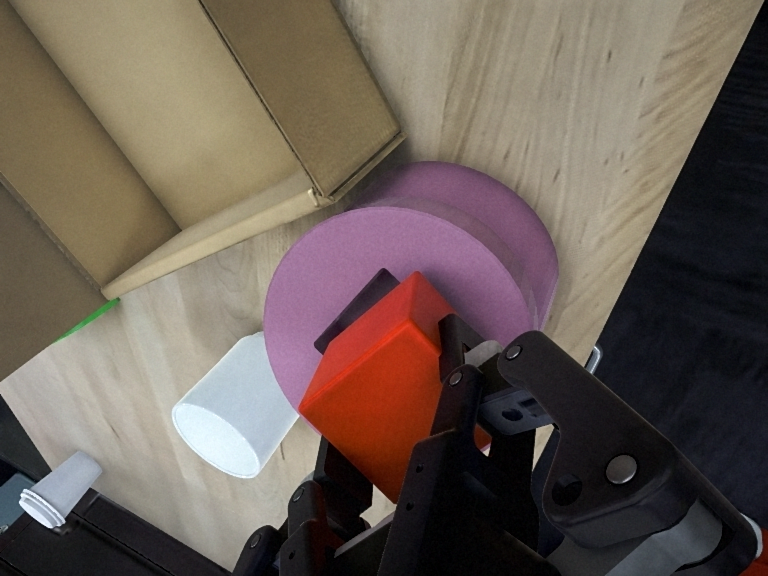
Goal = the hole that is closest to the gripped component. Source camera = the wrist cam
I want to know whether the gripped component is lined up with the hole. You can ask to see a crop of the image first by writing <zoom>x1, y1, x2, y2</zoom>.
<zoom>160, 80, 600, 520</zoom>
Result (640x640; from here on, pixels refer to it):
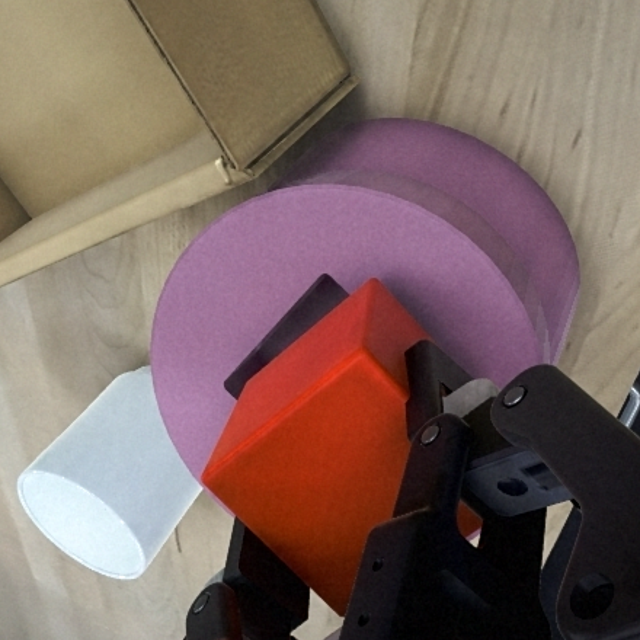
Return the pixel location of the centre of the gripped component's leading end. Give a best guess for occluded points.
(366, 392)
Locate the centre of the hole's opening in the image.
(332, 390)
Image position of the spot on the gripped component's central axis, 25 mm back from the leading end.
(360, 434)
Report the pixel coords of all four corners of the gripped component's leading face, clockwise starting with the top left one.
(244, 382), (374, 273), (492, 403), (359, 499)
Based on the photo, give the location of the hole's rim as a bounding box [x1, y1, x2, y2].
[220, 270, 456, 499]
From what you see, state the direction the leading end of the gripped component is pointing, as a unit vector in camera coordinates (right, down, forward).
[0.11, -0.32, 0.94]
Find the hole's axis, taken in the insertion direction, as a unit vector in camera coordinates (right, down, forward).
[0.29, -0.29, 0.91]
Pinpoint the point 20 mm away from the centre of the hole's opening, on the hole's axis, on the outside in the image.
(312, 418)
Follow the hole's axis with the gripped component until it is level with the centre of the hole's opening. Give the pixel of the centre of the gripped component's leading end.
(372, 382)
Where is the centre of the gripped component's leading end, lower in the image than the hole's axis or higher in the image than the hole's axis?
Higher
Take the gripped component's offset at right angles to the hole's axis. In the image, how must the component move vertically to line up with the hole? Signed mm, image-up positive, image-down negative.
-4.2 mm
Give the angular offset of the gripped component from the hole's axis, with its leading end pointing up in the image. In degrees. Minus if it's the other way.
1
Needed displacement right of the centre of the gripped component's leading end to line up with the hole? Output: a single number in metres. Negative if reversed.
-0.0125
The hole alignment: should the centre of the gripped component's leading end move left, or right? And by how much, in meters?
0.0125 m left
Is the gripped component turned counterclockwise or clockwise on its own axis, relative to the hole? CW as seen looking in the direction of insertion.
Clockwise
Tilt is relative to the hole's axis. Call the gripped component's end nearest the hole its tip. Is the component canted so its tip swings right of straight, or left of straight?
Left
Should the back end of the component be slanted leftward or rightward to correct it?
It should be slanted leftward.
